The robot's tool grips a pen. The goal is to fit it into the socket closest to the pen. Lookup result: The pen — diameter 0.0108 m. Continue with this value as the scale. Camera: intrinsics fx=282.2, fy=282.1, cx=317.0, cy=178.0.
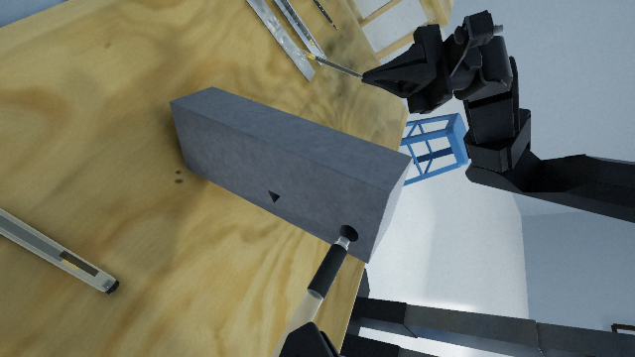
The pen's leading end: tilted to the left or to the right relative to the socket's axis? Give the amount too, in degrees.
6 deg left
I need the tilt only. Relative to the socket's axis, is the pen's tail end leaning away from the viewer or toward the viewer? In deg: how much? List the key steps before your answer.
If it were straight, the pen would be seen about 52° from end-on
It's seen about 62° from end-on
Its tail end leans 62 - 52 = 10° away from the viewer, so its leading end points toward the viewer
=> 10 deg away
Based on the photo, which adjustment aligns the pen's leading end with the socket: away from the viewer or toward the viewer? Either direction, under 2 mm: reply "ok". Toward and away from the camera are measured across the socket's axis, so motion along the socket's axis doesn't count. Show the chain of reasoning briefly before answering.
Leading end at [344, 239], socket at [348, 233]
Gap along the axis ≈ 1.3 mm
Pushed straight in, it lands at [345, 238]
Its miss has a component of 5.9 px away from the viewer
Scale that way ≈ 1.06 px/mm
Offset = 5.9 / 1.06 = 5.6 mm
=> Toward
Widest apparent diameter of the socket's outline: 22 px
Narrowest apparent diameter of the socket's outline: 14 px
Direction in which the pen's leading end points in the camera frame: [0.48, -0.66, 0.59]
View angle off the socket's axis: 50 deg
